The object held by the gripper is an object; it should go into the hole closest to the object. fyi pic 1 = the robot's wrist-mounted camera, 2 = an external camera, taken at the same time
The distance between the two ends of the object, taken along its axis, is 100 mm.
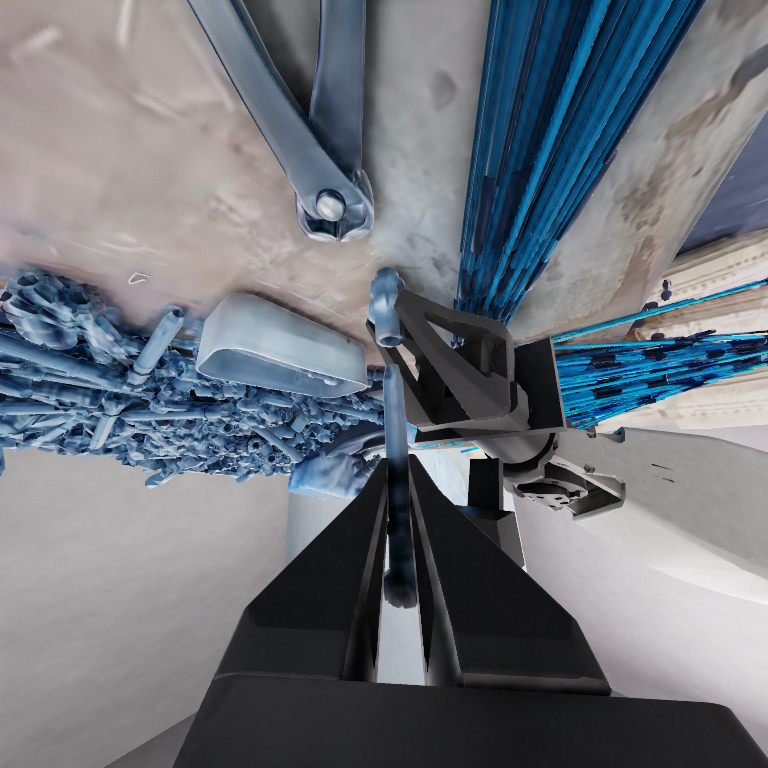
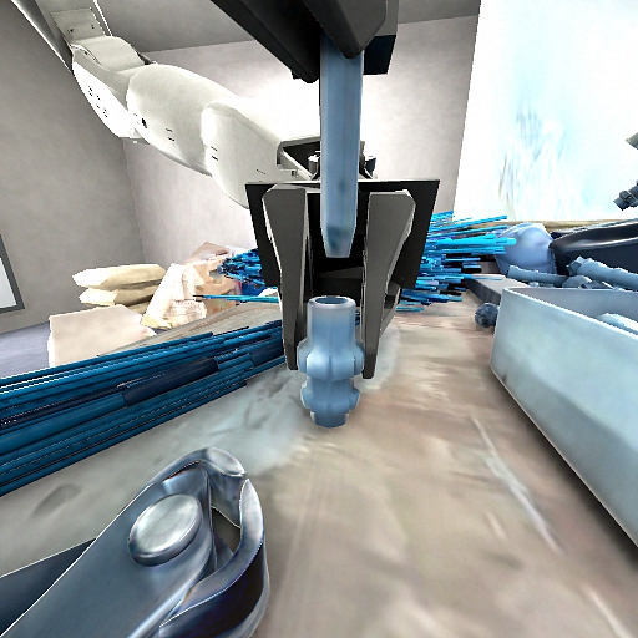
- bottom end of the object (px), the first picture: [391, 366]
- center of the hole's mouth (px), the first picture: [390, 341]
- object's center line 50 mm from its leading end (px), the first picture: [398, 467]
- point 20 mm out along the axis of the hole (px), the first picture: [392, 376]
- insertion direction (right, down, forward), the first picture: [-0.05, -0.95, 0.30]
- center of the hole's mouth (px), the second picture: [331, 300]
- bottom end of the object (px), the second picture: [337, 256]
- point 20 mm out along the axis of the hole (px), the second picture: [332, 233]
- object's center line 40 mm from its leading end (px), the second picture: [341, 100]
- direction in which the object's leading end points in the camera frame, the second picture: [-0.01, 0.96, 0.27]
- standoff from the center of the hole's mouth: 13.2 mm
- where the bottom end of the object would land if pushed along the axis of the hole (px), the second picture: [337, 299]
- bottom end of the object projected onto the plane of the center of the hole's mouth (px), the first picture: [390, 343]
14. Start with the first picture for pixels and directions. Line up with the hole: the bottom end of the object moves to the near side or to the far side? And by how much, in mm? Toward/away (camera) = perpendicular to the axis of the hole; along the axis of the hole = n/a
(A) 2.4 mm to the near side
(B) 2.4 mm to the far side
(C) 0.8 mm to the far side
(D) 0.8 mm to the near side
A
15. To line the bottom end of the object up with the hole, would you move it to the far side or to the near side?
near side
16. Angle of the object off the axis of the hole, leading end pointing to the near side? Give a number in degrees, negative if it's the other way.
1
